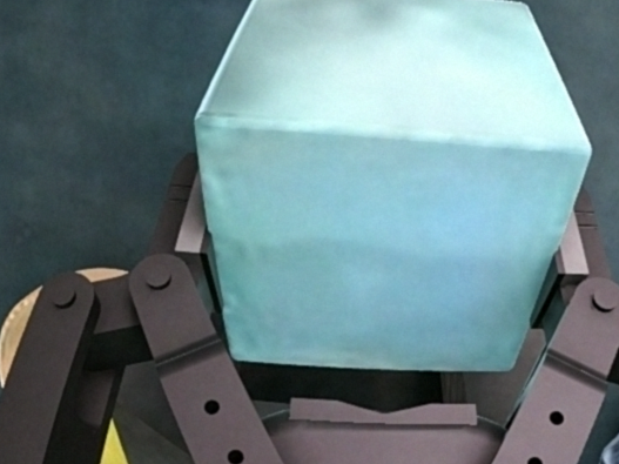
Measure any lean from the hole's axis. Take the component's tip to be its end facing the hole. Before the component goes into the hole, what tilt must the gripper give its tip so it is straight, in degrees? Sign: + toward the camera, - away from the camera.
+11°
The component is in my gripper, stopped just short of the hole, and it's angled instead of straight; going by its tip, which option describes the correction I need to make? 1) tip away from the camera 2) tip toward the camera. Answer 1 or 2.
2
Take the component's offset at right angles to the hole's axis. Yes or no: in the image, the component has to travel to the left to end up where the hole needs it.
Yes
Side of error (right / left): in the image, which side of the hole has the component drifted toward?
Right
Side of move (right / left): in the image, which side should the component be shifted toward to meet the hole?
Left
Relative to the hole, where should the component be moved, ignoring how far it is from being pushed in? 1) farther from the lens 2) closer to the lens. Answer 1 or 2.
1
